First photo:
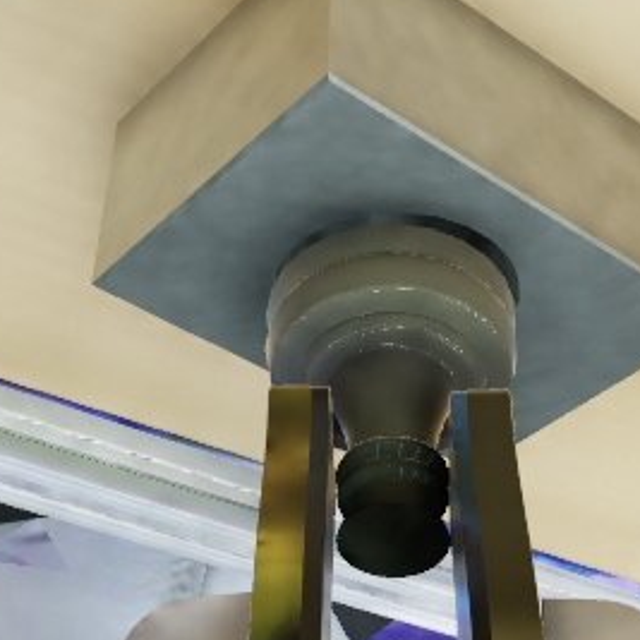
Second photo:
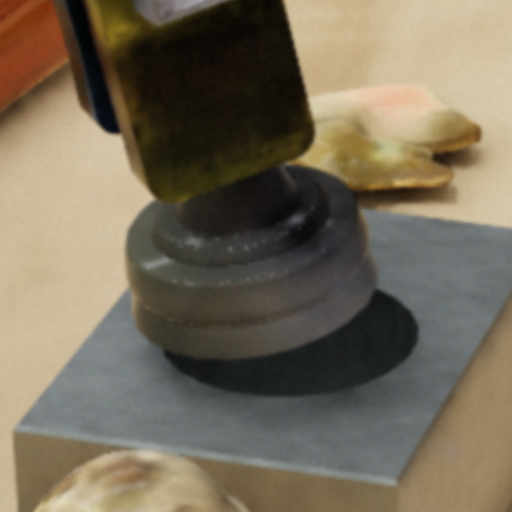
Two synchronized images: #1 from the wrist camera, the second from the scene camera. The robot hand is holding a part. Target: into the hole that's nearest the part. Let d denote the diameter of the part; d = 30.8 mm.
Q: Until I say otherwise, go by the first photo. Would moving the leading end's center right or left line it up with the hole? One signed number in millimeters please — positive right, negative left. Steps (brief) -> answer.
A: Leading end at [390, 319], hole at [394, 296]
Gap along the axis ≈ 7.4 mm
Pushed straight in, it lands at [389, 273]
Its miss has a component of 4.8 px left
Scale that way ≈ 7.72 px/mm
Offset = 4.8 / 7.72 = 0.6 mm
Answer: +0.6

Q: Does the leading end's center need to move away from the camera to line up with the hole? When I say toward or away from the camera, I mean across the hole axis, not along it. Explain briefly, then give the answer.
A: The first photo: leading end at [390, 319], hole at [394, 296]
The second photo: leading end at [255, 291], hole at [289, 333]
Let g be the gap along the axis, d the offset away from the first photo's camera, and s the offset to the right in the first photo
s ≈ -0.6 mm
In the first photo it looks 2.9 mm out along the axis: 0.78 g + 0.63 d = 2.9
In the second photo it looks -4.1 mm across the axis (right is positive): 0.93 d - 0.38 s = -4.1
Solving: g = 7.5 mm, d = -4.7 mm
Answer: Yes

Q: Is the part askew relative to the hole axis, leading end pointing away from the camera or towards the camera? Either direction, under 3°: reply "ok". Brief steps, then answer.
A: Leading end at [390, 319]
30 mm back along its center line: [393, 508]
If it were straight, that would be at [394, 533]
The difference has a component of 21.8 px towards the camera
At about 4.74 px/mm, that's 21.8 / 4.74 = 4.6 mm
Its back end leans asin(4.6 / 30) = 9° that way, so its leading end points away from the camera
Answer: Away
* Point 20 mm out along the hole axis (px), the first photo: [397, 425]
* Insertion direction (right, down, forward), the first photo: [0.01, -0.73, 0.69]
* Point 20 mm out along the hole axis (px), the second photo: [285, 191]
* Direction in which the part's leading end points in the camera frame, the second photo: [0.11, 0.84, 0.53]
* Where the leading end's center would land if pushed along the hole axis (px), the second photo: [257, 343]

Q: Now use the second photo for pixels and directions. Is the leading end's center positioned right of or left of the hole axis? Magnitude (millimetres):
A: Left, 4.1 mm

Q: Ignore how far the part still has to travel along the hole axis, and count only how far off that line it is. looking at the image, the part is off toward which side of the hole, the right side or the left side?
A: the left side
